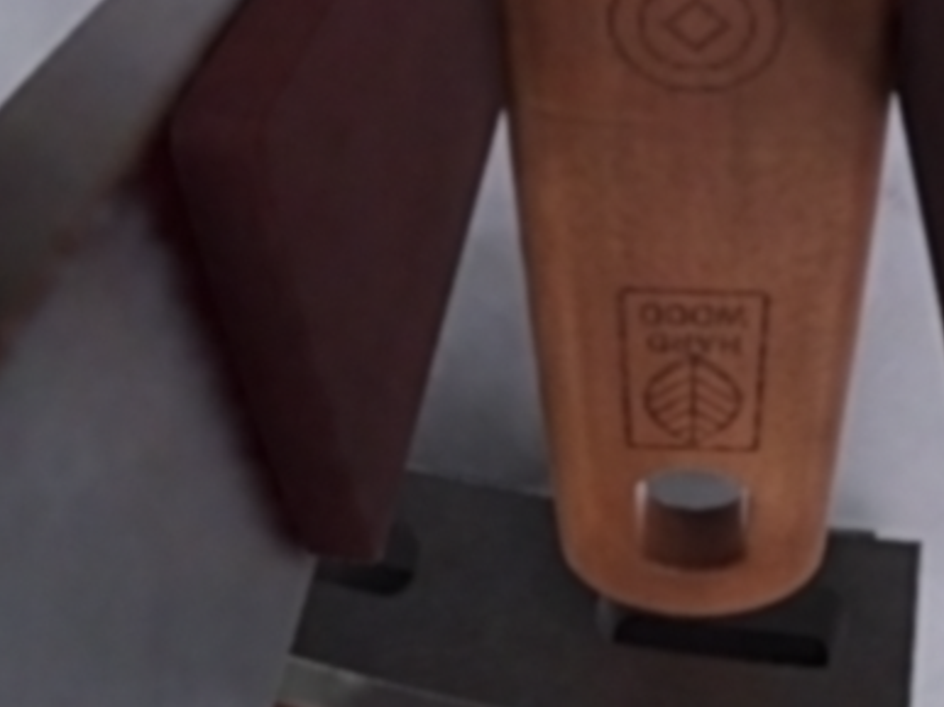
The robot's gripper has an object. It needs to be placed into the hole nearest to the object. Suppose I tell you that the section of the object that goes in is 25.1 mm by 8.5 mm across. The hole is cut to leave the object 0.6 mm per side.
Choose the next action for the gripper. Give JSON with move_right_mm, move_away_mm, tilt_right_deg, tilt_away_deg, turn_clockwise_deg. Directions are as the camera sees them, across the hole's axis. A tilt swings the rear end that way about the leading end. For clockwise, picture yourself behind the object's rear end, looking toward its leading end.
{"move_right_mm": 3.3, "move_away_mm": -2.2, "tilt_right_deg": 0, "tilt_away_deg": -10, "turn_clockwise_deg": 6}
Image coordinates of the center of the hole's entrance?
(722, 617)
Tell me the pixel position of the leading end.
(692, 589)
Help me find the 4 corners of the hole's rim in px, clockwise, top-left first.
(607, 560), (850, 589), (842, 670), (590, 640)
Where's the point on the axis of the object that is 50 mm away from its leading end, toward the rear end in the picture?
(695, 288)
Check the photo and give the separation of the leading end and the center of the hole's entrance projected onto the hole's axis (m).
0.0032 m
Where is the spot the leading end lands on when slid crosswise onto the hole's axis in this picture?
(723, 609)
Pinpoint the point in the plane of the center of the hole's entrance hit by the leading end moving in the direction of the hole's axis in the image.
(692, 597)
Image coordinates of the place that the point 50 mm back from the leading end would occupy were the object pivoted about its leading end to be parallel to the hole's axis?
(693, 384)
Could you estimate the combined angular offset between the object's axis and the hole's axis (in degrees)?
10 degrees
